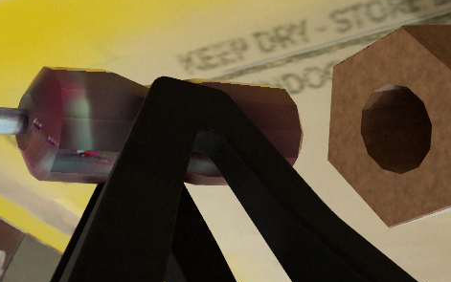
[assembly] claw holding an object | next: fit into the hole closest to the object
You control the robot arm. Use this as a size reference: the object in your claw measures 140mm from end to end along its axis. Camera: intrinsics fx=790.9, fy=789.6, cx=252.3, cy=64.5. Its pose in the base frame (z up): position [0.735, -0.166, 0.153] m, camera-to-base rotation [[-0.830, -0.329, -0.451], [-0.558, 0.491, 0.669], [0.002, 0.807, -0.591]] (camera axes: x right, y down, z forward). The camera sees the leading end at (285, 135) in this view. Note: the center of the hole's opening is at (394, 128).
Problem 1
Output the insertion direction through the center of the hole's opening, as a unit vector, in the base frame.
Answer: [-0.91, 0.00, -0.42]

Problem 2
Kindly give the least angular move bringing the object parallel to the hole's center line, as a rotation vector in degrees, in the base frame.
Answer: [1, -10, -2]

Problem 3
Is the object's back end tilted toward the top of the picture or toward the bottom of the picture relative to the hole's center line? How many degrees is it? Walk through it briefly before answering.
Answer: Leading end at (285, 135)
50 mm back along its center line: (58, 123)
If it were straight, that would be at (72, 166)
The difference has a component of 45.5 px toward the top of the picture
At about 5.79 px/mm, that's 45.5 / 5.79 = 7.9 mm
Its back end leans asin(7.9 / 50) = 9° that way, so its leading end points toward the bottom of the picture
So: Up, 9°

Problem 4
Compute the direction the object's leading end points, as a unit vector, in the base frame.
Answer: [-0.97, -0.04, -0.25]

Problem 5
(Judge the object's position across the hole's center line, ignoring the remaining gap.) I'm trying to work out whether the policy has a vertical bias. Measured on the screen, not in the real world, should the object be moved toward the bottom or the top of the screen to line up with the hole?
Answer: Bottom

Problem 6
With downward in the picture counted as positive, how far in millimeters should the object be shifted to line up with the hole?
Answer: +2.0 mm

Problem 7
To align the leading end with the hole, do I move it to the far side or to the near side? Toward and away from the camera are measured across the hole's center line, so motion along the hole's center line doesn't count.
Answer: Near side

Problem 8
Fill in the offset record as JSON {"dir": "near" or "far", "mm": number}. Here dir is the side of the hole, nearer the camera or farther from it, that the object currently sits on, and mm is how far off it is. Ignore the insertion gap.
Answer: {"dir": "far", "mm": 1.4}

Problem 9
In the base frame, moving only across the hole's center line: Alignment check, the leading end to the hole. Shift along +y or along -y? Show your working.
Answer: Move toward the bottom of the picture ≈ 2.0 mm, along [-0.40, 0.33, 0.85]
Move to the far side ≈ -1.4 mm, along [0.14, 0.94, -0.30]
y: 2.0 × 0.33 + -1.4 × 0.94 = -0.7 mm
So: -y

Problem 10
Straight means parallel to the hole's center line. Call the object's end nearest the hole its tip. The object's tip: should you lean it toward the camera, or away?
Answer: away

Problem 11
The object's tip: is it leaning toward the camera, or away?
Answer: toward
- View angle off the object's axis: 53°
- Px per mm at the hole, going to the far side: 3.3
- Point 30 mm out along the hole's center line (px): (305, 142)
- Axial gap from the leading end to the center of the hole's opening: 34.1 mm
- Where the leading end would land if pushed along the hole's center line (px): (388, 121)
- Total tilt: 11°
